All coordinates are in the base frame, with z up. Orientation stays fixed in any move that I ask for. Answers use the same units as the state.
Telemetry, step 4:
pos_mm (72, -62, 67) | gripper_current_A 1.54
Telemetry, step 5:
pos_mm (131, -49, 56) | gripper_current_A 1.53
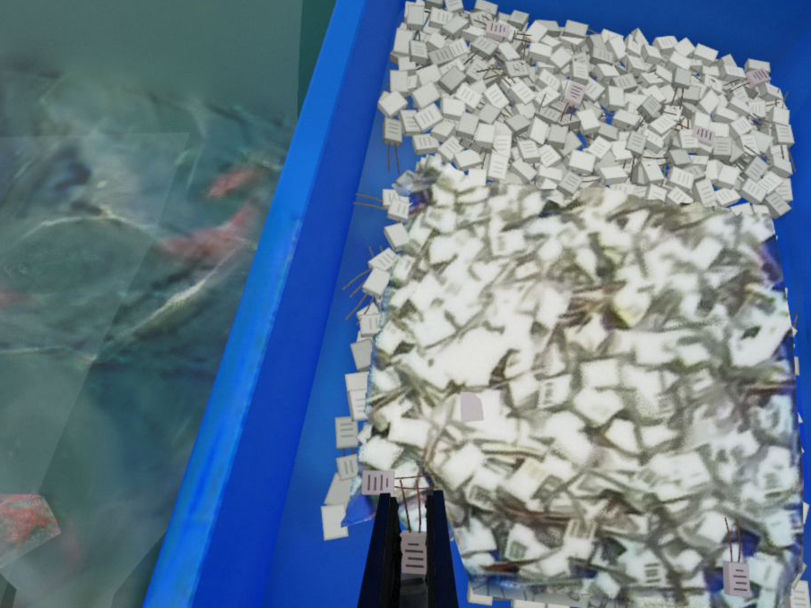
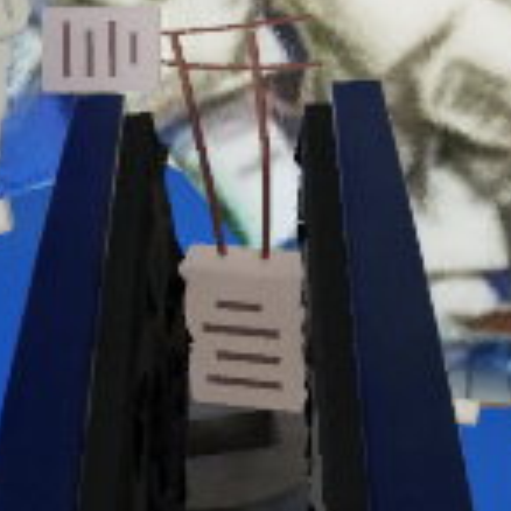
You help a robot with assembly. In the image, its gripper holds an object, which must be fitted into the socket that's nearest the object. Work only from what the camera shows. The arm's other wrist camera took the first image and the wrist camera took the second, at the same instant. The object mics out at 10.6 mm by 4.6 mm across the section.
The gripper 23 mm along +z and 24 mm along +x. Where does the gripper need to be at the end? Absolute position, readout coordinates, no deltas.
(155, -49, 79)
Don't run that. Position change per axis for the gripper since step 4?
(59, 13, -11)
